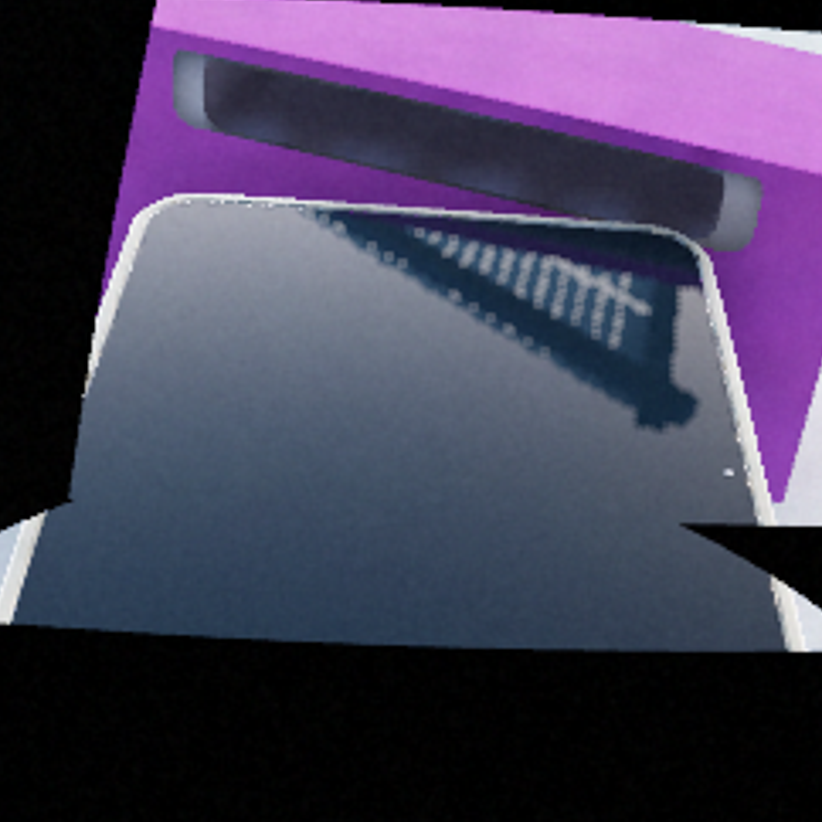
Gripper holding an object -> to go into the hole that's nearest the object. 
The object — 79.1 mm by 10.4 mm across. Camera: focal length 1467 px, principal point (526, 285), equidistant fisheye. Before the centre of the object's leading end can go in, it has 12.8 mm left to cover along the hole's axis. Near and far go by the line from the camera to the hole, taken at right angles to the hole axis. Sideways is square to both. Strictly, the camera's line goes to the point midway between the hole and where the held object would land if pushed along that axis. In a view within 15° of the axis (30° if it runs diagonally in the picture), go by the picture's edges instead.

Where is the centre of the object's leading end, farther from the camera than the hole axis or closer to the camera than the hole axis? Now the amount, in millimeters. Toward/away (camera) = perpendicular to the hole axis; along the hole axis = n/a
6.7 mm farther
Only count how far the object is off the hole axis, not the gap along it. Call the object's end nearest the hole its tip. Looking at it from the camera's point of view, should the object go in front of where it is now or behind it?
front
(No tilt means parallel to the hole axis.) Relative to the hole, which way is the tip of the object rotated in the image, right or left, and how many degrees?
Left, 16 degrees
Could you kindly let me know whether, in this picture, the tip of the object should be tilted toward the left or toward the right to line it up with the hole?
The tip should be tilted toward the right.
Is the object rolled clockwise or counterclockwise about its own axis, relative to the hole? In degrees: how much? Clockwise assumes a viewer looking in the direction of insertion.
1 deg counterclockwise
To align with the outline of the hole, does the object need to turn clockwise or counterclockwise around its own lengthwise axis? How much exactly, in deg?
1 deg clockwise
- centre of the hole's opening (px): (451, 147)
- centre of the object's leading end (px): (422, 235)
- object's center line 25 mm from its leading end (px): (416, 337)
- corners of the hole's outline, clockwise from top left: (204, 58), (728, 176), (713, 244), (203, 125)
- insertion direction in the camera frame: [0.26, -0.49, 0.83]
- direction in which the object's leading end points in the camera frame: [-0.03, -0.54, 0.84]
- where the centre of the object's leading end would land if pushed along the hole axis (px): (450, 195)
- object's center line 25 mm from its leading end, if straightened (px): (358, 325)
